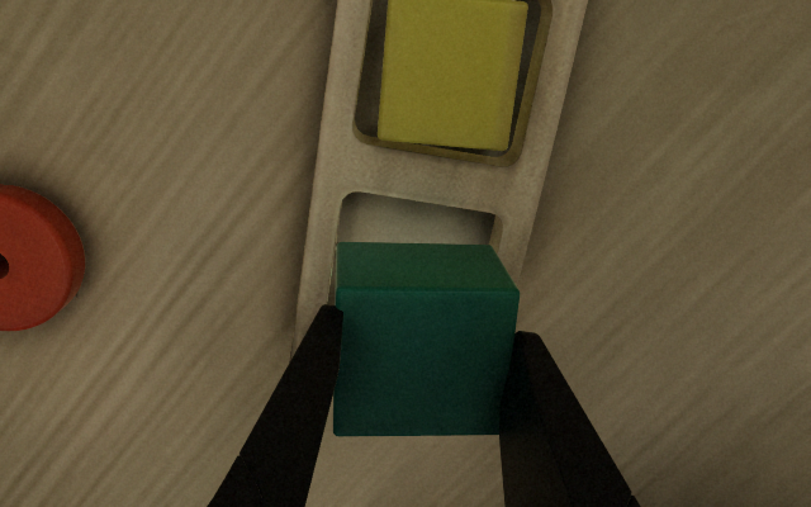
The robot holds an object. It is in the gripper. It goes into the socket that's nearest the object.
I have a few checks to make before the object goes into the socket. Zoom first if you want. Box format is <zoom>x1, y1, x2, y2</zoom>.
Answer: <zoom>250, 120, 560, 430</zoom>
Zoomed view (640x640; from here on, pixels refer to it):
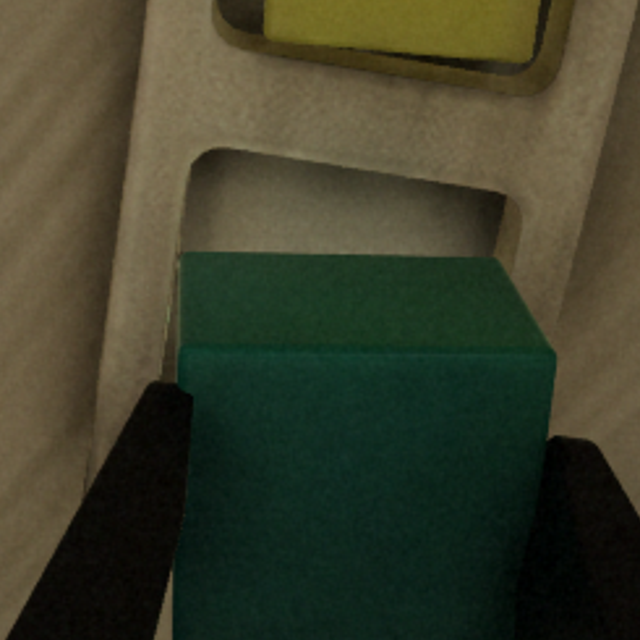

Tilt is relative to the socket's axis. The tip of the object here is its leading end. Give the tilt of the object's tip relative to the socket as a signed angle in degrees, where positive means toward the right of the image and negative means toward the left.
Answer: -4°

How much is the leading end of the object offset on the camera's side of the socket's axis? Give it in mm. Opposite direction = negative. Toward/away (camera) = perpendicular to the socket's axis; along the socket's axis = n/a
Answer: 0.1

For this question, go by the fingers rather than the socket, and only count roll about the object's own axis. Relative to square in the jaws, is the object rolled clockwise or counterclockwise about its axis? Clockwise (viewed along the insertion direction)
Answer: Counterclockwise

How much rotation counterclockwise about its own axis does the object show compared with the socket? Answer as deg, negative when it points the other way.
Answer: 7

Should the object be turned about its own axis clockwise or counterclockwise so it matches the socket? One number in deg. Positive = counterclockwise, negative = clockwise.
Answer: -7

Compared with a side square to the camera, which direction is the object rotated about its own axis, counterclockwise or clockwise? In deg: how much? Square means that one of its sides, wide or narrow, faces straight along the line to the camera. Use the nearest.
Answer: Clockwise, 15°

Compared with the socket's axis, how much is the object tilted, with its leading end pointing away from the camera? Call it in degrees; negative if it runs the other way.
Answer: -2
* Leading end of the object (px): (332, 390)
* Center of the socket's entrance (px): (332, 325)
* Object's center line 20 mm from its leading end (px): (354, 484)
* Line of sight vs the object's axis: 27°
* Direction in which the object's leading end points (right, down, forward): [-0.09, -0.36, 0.93]
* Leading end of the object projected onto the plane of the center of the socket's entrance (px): (327, 325)
